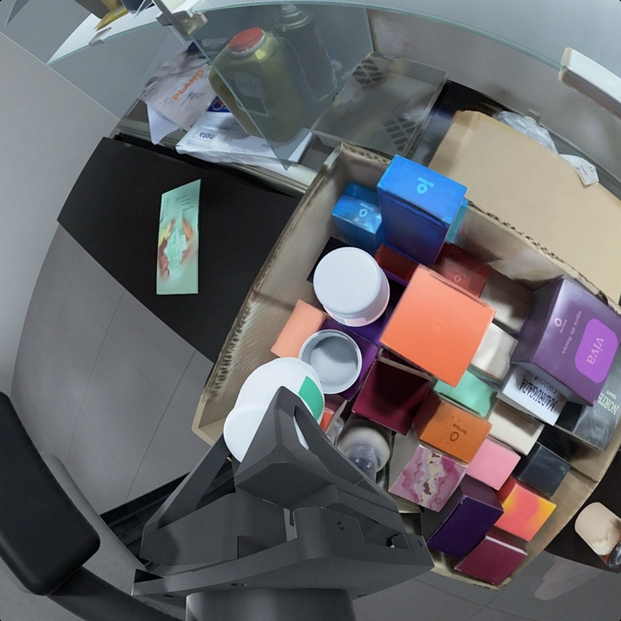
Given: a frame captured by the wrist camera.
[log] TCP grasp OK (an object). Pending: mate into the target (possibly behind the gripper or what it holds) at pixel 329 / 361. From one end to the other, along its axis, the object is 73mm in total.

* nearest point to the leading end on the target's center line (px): (318, 364)
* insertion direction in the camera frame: [0.27, 0.12, 0.96]
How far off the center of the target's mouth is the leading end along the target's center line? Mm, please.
Can't tell exactly from nearly end-on: probably 31 to 57 mm. A look from the side would settle it.
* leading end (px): (289, 386)
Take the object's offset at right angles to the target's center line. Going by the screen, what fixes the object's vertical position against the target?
Bring it higher
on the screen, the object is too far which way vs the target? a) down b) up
a
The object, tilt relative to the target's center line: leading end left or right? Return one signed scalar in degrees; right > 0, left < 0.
-7.4
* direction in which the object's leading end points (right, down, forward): [0.13, -0.18, 0.97]
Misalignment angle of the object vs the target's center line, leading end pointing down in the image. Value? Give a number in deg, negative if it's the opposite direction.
-17.6
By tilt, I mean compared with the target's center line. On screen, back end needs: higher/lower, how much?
Higher, 17.6°
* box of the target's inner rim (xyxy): [301, 333, 357, 390]
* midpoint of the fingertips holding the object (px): (259, 415)
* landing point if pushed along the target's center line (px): (304, 380)
